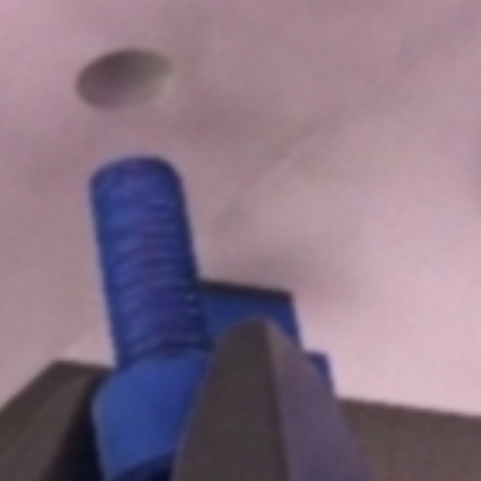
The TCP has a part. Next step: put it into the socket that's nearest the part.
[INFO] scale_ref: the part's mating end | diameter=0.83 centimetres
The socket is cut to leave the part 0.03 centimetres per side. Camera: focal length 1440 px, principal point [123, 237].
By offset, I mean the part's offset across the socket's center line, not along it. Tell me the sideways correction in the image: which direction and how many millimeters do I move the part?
Right, 0.7 mm
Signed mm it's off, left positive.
0.7 mm
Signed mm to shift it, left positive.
-0.7 mm
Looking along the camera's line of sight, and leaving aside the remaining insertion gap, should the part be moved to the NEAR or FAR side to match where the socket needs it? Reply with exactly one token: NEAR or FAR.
NEAR
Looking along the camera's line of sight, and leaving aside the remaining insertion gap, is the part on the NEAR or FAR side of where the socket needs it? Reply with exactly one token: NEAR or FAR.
FAR
